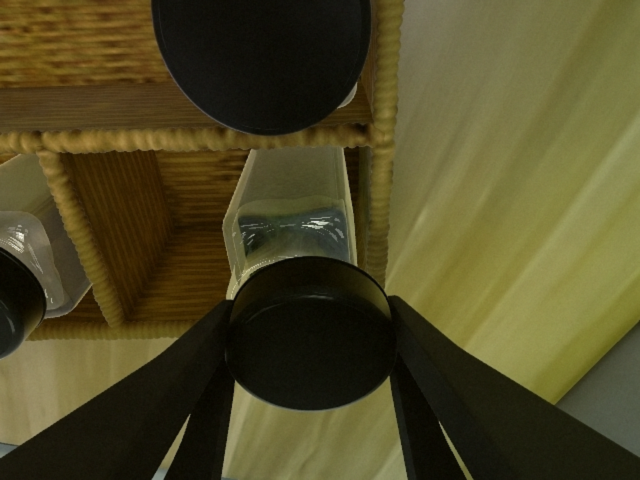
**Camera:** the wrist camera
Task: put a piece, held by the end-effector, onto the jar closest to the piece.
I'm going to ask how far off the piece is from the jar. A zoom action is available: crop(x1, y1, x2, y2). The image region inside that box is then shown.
crop(160, 170, 470, 480)
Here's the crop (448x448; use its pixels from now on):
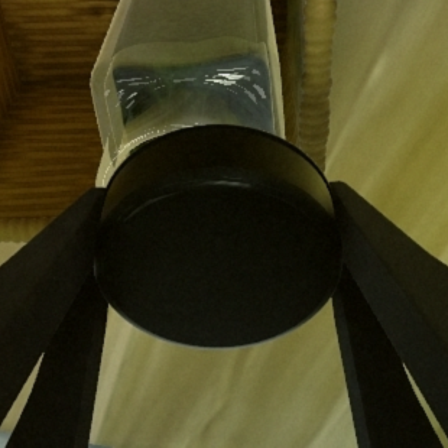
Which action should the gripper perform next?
Move the piece 0.61 cm left and 0.25 cm to the far side. Then slide it straight on.
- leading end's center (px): (218,219)
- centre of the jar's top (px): (188,199)
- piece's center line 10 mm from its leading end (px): (218,259)
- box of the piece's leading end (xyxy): [101, 123, 334, 297]
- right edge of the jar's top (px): (281,204)
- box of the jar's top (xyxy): [94, 123, 281, 263]
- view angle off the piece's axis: 43°
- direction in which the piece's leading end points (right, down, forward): [-0.02, -0.52, 0.85]
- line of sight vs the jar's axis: 42°
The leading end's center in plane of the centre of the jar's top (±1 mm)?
no
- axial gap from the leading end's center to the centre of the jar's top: 0.77 cm
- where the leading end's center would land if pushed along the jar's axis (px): (219,191)
